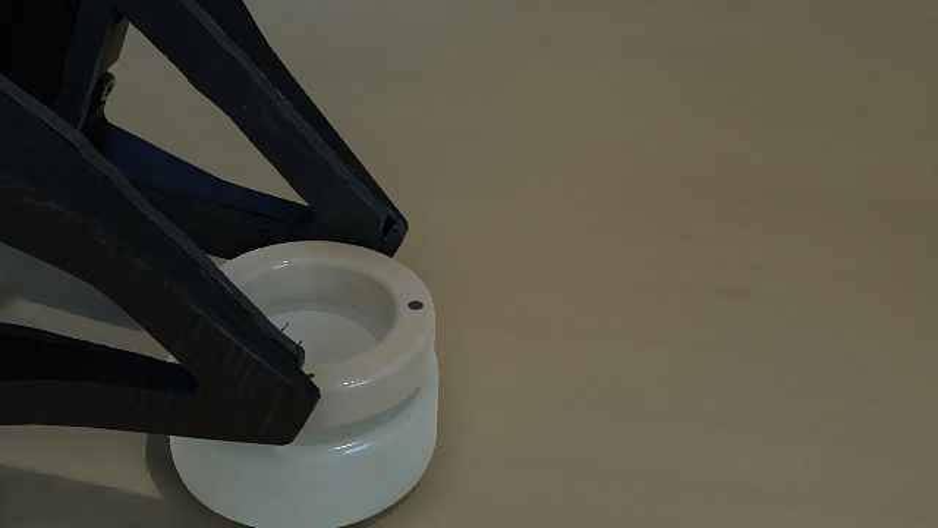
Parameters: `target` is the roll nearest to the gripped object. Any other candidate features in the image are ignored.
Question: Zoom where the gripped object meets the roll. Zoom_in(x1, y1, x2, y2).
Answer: zoom_in(120, 18, 630, 528)
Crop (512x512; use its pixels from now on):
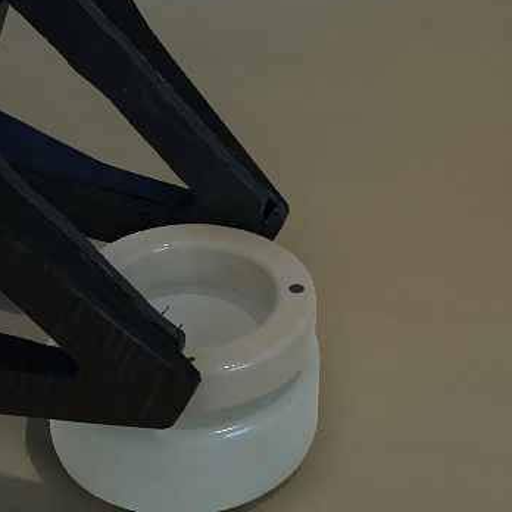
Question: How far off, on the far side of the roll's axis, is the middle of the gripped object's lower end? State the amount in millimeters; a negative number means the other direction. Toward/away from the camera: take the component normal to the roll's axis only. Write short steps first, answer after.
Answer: Bottom at (192, 332), roll at (182, 344)
Gap along the axis ≈ 2.8 mm
Pushed straight on, it lands at (193, 346)
Its miss has a component of 2.8 px nearer to the camera
Scale that way ≈ 4.03 px/mm
Offset = 2.8 / 4.03 = 0.7 mm
So: -0.7
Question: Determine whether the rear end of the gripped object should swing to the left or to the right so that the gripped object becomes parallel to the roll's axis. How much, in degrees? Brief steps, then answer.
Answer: Bottom at (192, 332)
10 mm back along its center line: (191, 282)
If it were straight, that would be at (190, 282)
The difference has a component of 0.5 px to the right
At about 6.55 px/mm, that's 0.5 / 6.55 = 0.1 mm
Its rear end leans asin(0.1 / 10) = 1° that way, so its bottom points to the left
So: Left, 1°
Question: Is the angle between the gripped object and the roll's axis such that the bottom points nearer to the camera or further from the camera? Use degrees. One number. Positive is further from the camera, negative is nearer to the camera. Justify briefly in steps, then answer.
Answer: If it were straight, the gripped object would be seen about 51° from end-on
It's seen about 51° from end-on
Its rear end leans 51 - 51 = 0°
So: 0
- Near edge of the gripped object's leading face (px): (196, 416)
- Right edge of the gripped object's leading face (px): (314, 327)
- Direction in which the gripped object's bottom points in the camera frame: [-0.05, 0.82, 0.57]
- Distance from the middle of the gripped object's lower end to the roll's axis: 1.8 mm
